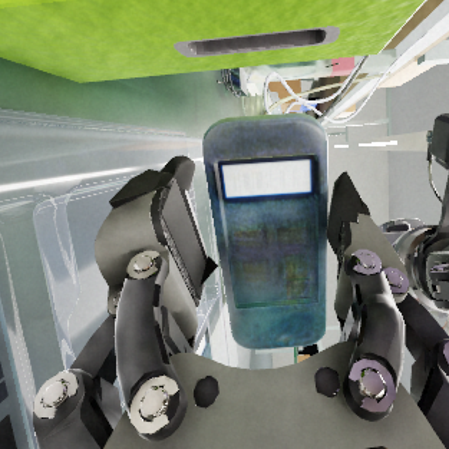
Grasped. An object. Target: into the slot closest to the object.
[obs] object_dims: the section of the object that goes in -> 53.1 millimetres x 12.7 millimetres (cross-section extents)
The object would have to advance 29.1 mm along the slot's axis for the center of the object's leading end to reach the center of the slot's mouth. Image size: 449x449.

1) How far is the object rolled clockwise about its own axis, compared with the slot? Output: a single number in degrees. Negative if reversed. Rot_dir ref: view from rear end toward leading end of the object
4
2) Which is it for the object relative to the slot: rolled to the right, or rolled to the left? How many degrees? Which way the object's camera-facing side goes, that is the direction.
right, 4 deg
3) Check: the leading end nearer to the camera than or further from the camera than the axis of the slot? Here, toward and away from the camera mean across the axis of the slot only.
nearer
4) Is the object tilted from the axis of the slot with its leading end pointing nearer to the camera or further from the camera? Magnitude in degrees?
nearer, 14 deg
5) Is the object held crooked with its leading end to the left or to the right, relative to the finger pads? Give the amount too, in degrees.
0 deg
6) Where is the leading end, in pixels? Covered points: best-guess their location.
(262, 115)
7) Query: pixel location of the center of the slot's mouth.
(256, 43)
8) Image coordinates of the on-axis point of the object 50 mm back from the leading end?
(271, 223)
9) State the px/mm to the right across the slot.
2.5
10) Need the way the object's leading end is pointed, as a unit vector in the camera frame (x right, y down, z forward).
[-0.06, -0.93, -0.37]
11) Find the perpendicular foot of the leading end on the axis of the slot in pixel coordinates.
(262, 116)
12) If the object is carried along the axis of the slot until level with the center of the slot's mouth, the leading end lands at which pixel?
(256, 40)
